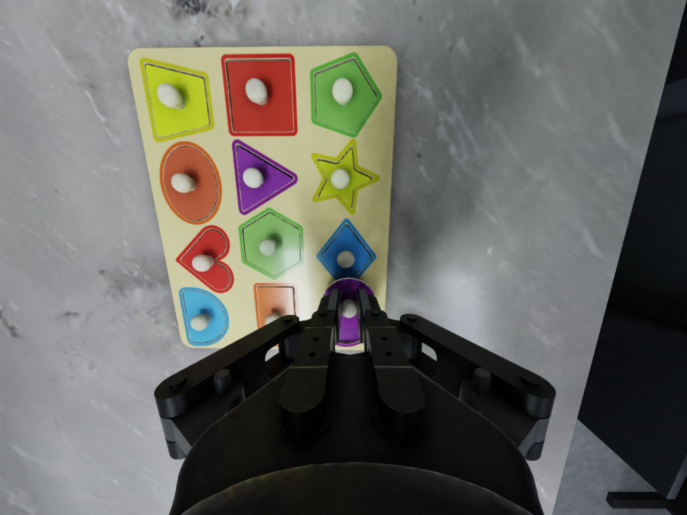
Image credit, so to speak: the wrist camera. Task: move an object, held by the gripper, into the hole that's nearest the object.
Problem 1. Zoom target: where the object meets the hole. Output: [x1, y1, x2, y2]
[290, 230, 450, 390]
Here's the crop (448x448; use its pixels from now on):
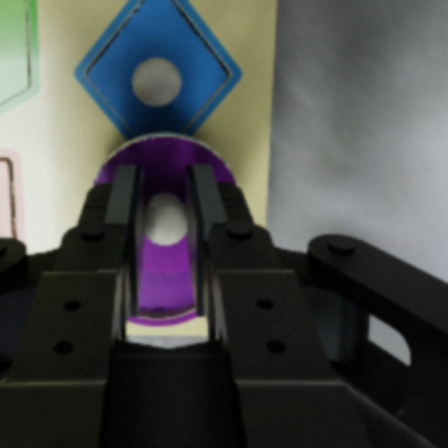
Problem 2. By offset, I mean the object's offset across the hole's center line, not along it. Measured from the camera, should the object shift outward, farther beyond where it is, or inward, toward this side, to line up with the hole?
Outward
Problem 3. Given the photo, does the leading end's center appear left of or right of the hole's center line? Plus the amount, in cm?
Right, 0.25 cm
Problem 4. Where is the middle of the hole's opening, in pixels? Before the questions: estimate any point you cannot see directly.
[156, 256]
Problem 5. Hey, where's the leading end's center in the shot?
[165, 202]
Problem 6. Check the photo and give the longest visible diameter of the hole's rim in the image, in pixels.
140 px
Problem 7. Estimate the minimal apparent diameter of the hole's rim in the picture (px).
126 px
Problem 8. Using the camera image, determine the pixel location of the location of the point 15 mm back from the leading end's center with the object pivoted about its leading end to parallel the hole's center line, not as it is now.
[165, 226]
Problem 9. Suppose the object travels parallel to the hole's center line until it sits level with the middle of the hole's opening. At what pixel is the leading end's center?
[164, 192]
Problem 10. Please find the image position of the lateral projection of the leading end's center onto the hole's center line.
[156, 268]
